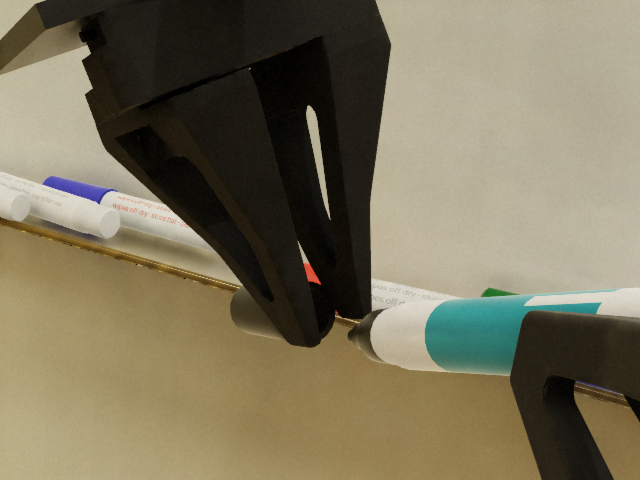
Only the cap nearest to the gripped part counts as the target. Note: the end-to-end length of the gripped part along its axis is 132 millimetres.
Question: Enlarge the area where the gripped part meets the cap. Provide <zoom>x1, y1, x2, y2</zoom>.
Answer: <zoom>240, 240, 430, 430</zoom>
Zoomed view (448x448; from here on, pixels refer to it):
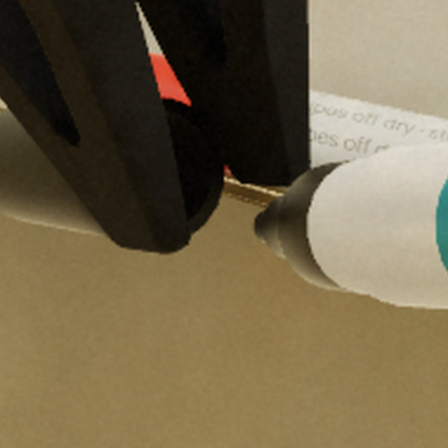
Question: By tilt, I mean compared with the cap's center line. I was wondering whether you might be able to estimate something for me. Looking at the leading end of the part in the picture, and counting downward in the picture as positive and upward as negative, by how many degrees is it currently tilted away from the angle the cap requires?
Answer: +2.8°
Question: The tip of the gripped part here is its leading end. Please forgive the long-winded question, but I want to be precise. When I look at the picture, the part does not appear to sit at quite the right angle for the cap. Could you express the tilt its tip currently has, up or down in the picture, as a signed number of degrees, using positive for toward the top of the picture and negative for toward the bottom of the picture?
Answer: -2.8°
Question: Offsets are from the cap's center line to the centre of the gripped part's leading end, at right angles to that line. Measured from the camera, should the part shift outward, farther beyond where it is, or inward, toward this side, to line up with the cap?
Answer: Inward
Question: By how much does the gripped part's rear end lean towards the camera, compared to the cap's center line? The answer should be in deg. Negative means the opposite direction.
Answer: 4.7
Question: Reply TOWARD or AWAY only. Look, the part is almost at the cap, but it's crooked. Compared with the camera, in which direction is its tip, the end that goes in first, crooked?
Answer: AWAY
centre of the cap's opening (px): (159, 171)
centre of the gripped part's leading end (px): (261, 226)
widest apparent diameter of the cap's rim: 120 px
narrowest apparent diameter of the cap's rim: 108 px
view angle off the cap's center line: 26.0 degrees
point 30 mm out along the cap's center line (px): (280, 181)
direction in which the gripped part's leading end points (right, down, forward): [-0.38, 0.08, 0.92]
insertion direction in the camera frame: [-0.45, 0.03, 0.89]
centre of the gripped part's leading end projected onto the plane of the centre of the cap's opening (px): (174, 216)
